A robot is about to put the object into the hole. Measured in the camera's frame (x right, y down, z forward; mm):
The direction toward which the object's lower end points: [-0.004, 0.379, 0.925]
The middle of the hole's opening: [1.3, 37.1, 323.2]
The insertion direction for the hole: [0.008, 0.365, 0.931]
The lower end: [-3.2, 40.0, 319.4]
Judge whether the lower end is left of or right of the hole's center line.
left

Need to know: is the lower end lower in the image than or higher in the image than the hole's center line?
lower

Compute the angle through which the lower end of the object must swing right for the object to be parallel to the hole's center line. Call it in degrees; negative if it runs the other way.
1

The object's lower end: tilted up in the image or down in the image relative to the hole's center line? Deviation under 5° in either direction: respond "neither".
neither
